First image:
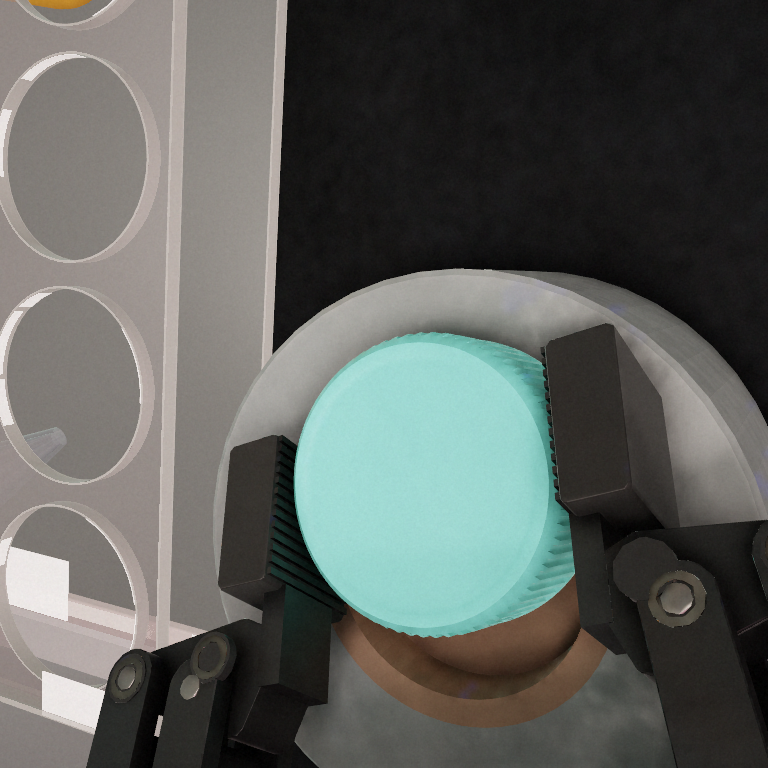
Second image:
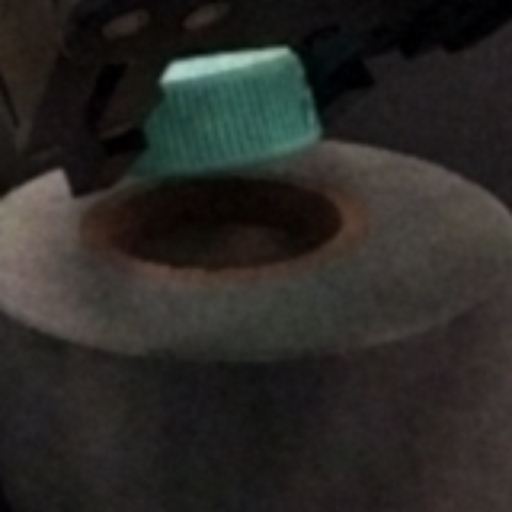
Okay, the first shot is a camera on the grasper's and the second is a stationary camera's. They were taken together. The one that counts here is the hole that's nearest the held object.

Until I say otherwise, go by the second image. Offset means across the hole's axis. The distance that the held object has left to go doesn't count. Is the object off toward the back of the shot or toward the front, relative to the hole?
Toward the back
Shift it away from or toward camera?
Toward
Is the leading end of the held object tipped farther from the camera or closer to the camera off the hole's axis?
Closer
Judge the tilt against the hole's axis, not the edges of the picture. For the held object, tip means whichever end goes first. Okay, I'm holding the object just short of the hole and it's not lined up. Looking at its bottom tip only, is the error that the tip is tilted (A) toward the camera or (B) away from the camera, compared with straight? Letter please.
A
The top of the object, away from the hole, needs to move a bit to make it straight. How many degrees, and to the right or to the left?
5° to the right
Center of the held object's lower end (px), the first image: (464,480)
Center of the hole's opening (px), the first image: (455,569)
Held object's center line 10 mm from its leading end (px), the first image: (428,482)
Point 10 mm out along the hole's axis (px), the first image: (424,592)
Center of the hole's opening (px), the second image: (218,218)
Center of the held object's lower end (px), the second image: (212,150)
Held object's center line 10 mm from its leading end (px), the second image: (197,90)
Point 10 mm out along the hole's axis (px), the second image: (208,153)
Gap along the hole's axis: 6 mm
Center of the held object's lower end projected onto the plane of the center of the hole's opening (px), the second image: (218,185)
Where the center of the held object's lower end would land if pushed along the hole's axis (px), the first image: (480,471)
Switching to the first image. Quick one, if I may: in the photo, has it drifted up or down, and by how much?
Up, 13 mm
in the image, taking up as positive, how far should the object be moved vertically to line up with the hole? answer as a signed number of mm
-13 mm
